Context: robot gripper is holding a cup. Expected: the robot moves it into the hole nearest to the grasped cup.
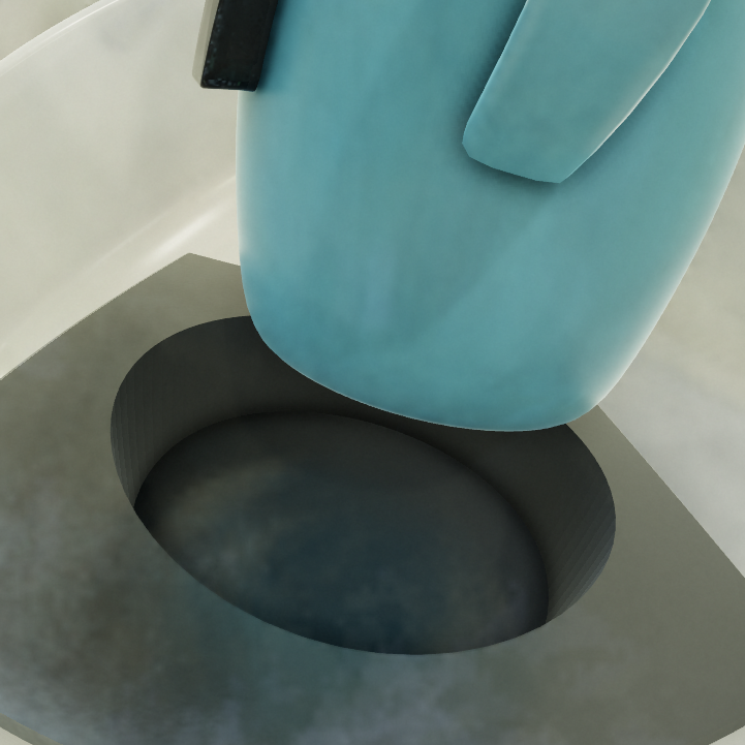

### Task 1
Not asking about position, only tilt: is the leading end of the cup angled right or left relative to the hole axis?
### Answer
Right

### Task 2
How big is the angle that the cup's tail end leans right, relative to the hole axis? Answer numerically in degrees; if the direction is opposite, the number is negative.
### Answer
-2.9

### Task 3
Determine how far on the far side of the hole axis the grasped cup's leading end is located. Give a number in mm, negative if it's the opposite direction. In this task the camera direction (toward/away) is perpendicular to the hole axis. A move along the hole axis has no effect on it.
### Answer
18

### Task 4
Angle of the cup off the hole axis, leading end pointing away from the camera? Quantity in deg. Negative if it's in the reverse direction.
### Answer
-6.0

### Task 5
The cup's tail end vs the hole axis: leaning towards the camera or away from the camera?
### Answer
Away

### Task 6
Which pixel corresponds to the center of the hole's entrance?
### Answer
[376, 419]

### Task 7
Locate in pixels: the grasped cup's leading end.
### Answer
[424, 353]

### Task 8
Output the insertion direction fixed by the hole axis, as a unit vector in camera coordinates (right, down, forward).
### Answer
[-0.30, 0.92, 0.24]

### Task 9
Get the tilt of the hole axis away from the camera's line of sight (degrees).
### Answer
58.3°

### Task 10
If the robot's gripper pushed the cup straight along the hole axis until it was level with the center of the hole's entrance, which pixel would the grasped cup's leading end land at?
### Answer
[414, 382]

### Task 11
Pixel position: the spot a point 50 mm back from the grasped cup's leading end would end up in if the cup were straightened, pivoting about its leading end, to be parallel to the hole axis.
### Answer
[507, 94]
